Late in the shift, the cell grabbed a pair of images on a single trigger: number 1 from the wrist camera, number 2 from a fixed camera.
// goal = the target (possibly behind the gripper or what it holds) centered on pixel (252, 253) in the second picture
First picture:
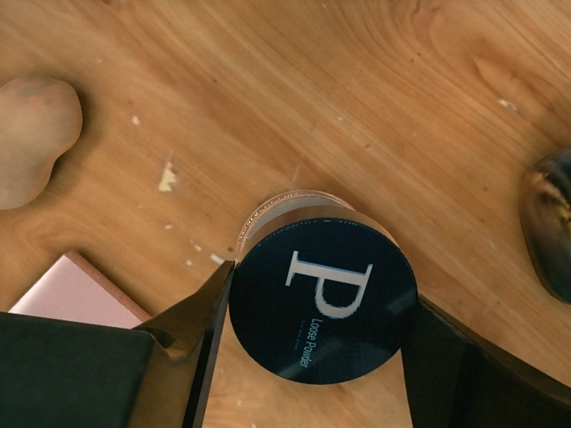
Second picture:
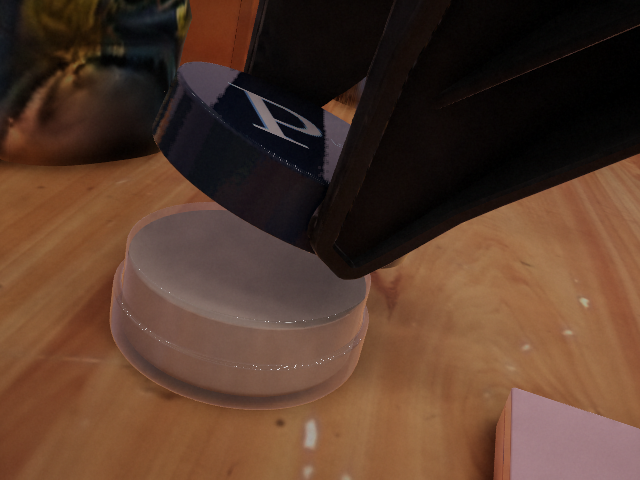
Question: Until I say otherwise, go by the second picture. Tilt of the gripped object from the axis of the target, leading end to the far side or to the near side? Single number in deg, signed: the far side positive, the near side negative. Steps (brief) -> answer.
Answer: Leading end at (284, 185)
10 mm back along its center line: (305, 148)
If it were straight, that would be at (293, 144)
The difference has a component of 0.7 px to the far side
At about 1.39 px/mm, that's 0.7 / 1.39 = 0.5 mm
Its back end leans asin(0.5 / 10) = 3° that way, so its leading end points to the near side
Answer: -3
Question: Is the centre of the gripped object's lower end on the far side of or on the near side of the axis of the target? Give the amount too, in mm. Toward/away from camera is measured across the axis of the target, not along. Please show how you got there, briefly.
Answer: The second picture: leading end at (284, 185), target at (252, 253)
The first picture: leading end at (320, 288), target at (310, 265)
Let g be the gap along the axis, d the offset away from the second picture's camera, and s the offset to the right in the second picture
s ≈ 4.2 mm
In the second picture it looks 16.5 mm out along the axis: 0.89 g + 0.45 d - 0.01 s = 16.5
In the first picture it looks 8.2 mm out along the axis: 0.24 g + 0.92 d + 0.3 s = 8.2
Solving: g = 17.0 mm, d = 3.1 mm
Answer: far side, 3.1 mm
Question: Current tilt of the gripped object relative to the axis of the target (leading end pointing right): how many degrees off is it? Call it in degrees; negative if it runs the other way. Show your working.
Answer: Leading end at (284, 185)
10 mm back along its center line: (305, 148)
If it were straight, that would be at (293, 144)
The difference has a component of 12.3 px right
At about 4.49 px/mm, that's 12.3 / 4.49 = 2.7 mm
Its back end leans asin(2.7 / 10) = 16° that way, so its leading end points left
Answer: -16
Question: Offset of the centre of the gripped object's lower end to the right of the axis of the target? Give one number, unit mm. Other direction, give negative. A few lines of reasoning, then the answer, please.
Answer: Leading end at (284, 185), target at (252, 253)
Gap along the axis ≈ 16.9 mm
Pushed straight on, it lands at (271, 251)
Its miss has a component of 17.8 px right
Scale that way ≈ 4.25 px/mm
Offset = 17.8 / 4.25 = 4.2 mm
Answer: 4.2
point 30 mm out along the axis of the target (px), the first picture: (325, 281)
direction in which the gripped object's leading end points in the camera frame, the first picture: [-0.01, -0.32, 0.95]
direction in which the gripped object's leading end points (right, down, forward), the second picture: [-0.47, 0.82, 0.33]
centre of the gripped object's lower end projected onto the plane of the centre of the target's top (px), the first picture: (312, 278)
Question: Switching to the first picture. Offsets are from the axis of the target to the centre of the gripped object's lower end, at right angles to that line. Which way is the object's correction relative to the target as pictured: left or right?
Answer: Left
